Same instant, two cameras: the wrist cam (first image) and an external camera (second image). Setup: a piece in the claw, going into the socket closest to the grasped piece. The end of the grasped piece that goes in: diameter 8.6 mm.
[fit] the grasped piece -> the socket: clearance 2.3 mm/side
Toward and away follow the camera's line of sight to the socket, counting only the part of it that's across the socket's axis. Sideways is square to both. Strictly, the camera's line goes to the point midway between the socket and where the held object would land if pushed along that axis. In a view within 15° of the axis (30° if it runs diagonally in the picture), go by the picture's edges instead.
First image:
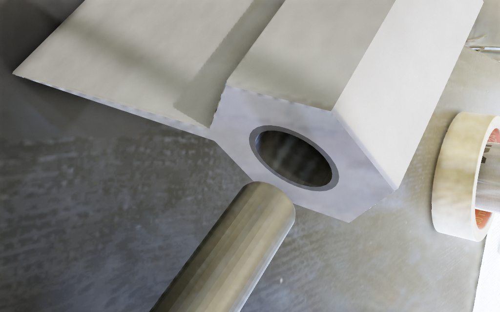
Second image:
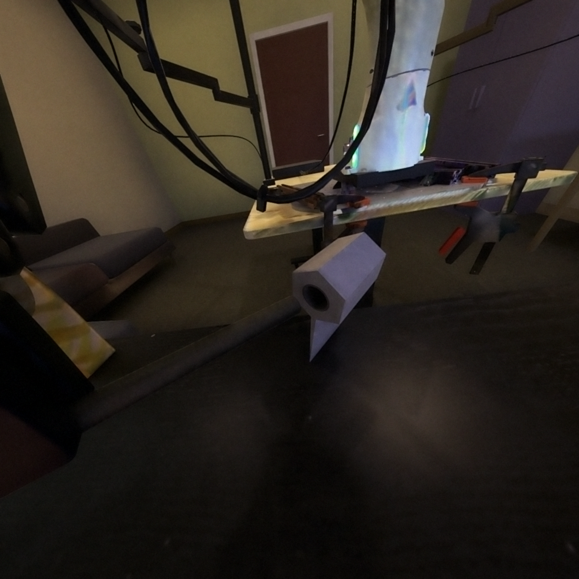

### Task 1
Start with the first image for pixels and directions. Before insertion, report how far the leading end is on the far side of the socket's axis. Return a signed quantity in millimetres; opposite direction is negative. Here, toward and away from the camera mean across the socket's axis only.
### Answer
-4
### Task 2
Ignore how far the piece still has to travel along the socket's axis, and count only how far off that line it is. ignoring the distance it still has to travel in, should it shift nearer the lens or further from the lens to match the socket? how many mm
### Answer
further from the lens, 4 mm
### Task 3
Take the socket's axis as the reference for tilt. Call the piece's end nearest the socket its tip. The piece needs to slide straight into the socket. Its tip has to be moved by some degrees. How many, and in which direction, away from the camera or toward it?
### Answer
13 degrees, toward the camera.
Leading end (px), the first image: [269, 202]
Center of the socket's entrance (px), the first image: [292, 159]
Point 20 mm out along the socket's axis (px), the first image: [227, 270]
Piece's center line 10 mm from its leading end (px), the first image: [234, 254]
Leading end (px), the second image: [296, 303]
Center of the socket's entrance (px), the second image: [315, 298]
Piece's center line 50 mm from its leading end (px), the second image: [168, 369]
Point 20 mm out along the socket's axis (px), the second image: [286, 325]
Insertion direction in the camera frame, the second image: [0.66, -0.53, 0.53]
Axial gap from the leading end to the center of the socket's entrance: 10 mm
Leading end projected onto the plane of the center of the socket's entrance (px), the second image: [309, 291]
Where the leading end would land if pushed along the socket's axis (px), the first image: [300, 149]
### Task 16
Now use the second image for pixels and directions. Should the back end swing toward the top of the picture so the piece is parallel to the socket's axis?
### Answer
No
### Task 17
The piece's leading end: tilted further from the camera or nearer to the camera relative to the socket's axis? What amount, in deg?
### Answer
Nearer, 4 deg
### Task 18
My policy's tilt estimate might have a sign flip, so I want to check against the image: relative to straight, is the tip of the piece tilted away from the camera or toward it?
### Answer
The tip is tilted toward the camera.
